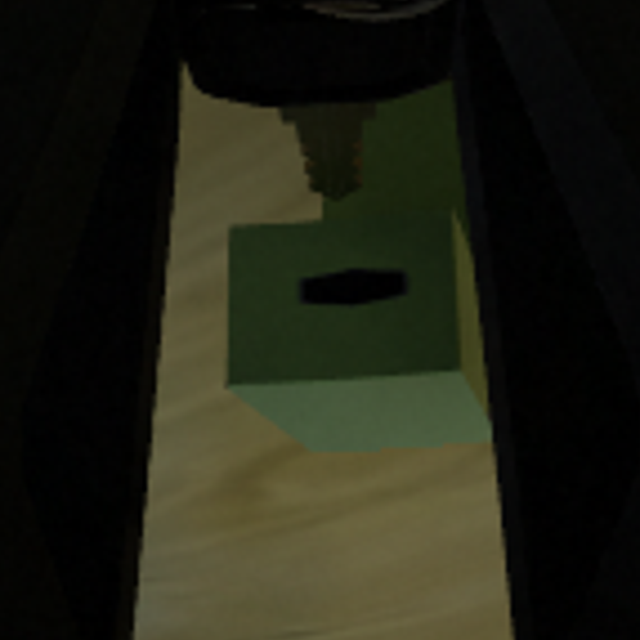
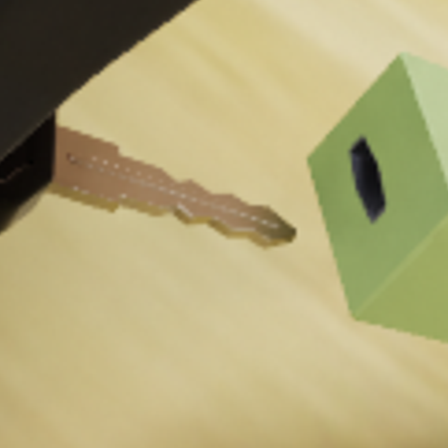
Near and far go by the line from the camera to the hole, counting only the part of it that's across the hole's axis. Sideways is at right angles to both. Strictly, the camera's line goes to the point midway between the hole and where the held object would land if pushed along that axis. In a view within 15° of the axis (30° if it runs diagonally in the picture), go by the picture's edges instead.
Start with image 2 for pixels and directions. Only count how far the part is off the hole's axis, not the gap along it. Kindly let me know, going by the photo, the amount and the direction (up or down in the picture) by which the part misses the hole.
Down, 7.4 mm
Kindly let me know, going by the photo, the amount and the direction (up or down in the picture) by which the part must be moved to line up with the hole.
Up, 7.4 mm
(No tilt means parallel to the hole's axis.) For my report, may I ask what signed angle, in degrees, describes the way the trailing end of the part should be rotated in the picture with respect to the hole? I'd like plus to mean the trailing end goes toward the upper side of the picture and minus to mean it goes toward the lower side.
-2°
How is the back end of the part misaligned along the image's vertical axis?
Tilted up
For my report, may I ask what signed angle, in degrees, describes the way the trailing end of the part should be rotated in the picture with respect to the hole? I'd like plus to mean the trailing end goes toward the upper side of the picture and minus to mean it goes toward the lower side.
-2°
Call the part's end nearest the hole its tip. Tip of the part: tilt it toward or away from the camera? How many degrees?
Away, 9°
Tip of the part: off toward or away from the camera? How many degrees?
Toward, 9°
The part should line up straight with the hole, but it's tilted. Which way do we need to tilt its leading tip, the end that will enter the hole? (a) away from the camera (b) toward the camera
a
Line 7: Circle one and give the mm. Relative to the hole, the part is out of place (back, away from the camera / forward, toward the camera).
Back, away from the camera, 4.8 mm
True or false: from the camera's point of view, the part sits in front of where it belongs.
False
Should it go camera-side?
Yes.
